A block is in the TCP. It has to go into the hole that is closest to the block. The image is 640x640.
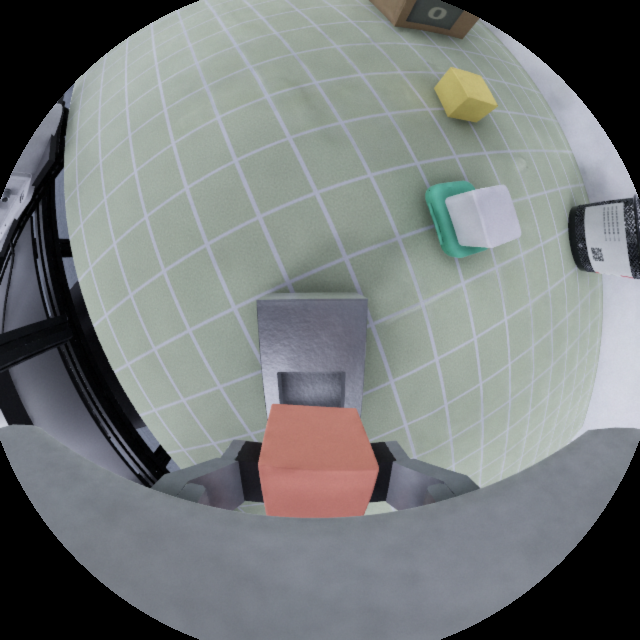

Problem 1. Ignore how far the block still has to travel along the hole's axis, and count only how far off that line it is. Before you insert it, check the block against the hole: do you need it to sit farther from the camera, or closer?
Farther
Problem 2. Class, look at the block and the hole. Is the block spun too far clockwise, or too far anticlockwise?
clockwise
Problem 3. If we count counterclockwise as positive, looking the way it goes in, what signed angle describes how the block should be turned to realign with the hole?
4°
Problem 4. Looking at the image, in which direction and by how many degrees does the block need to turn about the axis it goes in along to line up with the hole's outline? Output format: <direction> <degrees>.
counterclockwise 4
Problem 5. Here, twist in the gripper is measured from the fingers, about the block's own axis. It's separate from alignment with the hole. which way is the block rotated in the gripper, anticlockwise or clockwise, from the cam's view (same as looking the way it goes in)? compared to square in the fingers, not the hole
clockwise
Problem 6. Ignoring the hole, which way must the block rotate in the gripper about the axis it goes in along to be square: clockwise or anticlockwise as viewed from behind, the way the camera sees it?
anticlockwise
